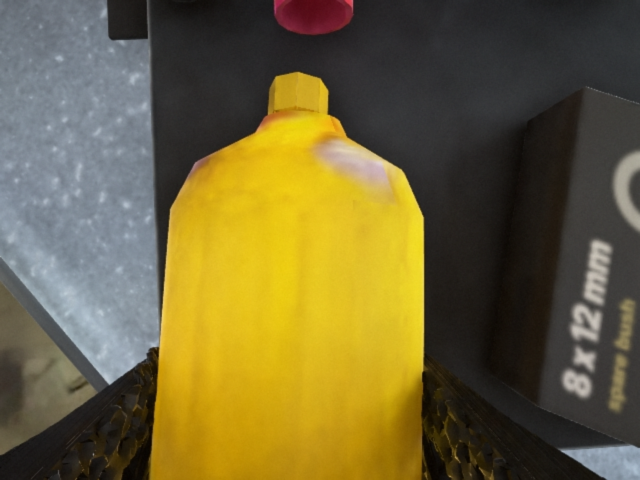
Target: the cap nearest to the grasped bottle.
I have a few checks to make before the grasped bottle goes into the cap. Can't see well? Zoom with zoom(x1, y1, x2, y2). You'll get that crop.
zoom(30, 0, 370, 340)
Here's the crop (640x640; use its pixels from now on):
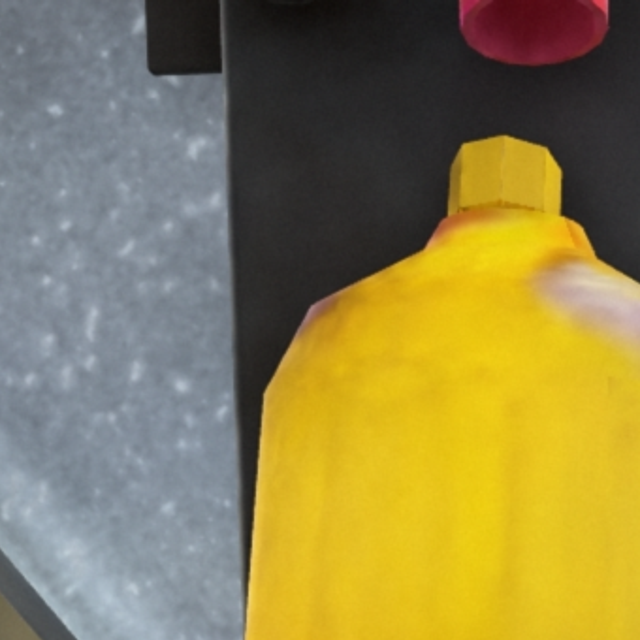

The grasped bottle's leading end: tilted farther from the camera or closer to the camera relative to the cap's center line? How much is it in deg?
12 degrees farther

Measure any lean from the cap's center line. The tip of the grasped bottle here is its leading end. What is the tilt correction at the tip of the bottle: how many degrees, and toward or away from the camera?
12° toward the camera

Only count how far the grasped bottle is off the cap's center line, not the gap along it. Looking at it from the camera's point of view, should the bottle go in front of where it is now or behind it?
front

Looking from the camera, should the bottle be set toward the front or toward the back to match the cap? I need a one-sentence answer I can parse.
It should be set toward the front.

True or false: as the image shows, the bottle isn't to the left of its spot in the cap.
False

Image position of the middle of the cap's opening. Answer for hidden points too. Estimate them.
(534, 28)

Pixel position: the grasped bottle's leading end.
(506, 168)

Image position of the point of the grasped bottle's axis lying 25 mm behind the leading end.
(497, 340)

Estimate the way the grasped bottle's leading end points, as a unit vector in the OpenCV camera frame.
[0.04, -0.99, 0.16]

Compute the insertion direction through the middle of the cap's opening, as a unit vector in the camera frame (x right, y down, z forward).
[-0.01, -1.00, -0.05]

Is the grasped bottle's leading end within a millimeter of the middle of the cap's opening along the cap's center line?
no

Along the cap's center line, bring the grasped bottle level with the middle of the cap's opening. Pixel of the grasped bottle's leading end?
(505, 38)
